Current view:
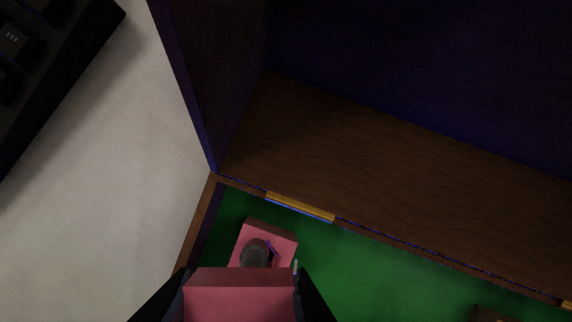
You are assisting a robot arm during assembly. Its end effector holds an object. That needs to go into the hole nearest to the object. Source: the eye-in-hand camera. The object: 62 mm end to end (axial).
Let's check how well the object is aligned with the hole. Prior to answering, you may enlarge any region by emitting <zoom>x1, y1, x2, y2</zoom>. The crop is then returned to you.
<zoom>190, 190, 300, 300</zoom>
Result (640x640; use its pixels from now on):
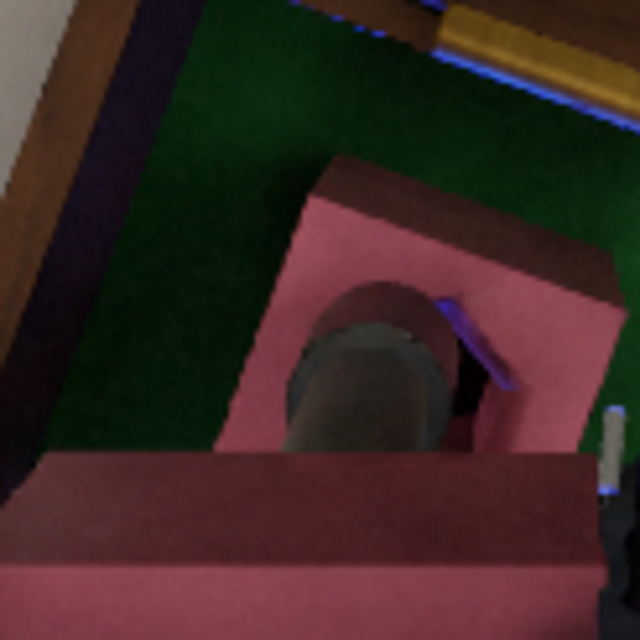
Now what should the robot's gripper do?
Move the object 1.9 mm right and 4.8 mm down in the image. Then slide it straight in.
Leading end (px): (383,356)
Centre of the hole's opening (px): (409,413)
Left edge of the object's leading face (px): (307,356)
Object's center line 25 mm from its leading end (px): (353,453)
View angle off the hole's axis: 14°
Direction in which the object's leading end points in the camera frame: [-0.01, 0.00, 1.00]
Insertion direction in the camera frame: [-0.02, 0.03, 1.00]
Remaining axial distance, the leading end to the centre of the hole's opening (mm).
Unclear from nearly end-on: roughly 0 to 16 mm. A look from the side would settle it.
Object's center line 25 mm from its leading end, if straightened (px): (357,444)
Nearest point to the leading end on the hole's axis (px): (408,420)
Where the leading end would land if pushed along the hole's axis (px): (385,350)
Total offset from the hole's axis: 5.2 mm
